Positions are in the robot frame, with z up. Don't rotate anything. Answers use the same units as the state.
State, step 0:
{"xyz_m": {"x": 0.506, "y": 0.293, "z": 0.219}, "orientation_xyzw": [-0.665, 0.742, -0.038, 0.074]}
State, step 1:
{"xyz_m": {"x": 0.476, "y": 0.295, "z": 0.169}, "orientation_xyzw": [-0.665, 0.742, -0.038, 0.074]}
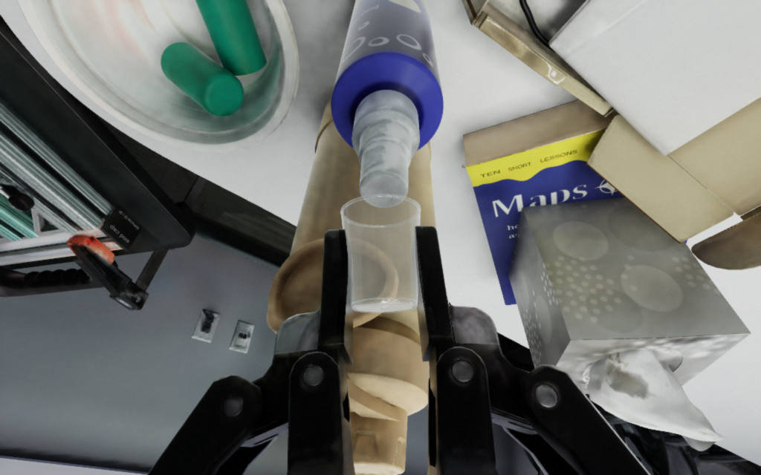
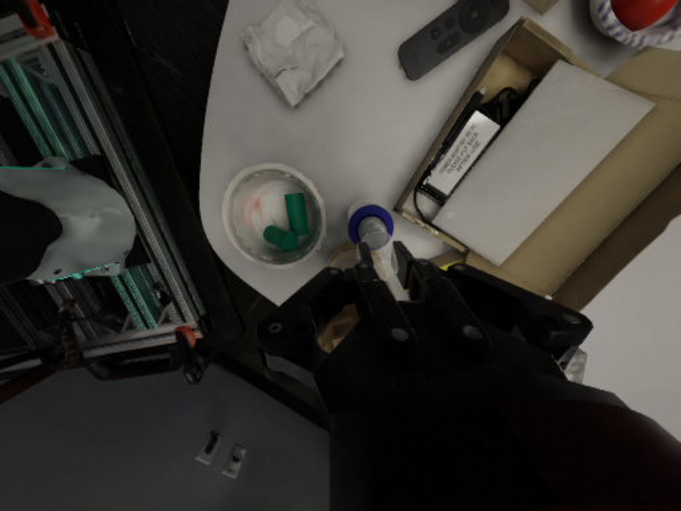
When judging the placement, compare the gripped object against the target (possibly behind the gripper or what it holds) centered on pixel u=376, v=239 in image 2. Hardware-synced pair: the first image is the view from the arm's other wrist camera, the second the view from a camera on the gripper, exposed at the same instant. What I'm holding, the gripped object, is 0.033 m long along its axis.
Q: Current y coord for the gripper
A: 0.295
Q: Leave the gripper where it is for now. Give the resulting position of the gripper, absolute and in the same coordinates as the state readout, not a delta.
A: {"x": 0.476, "y": 0.295, "z": 0.169}
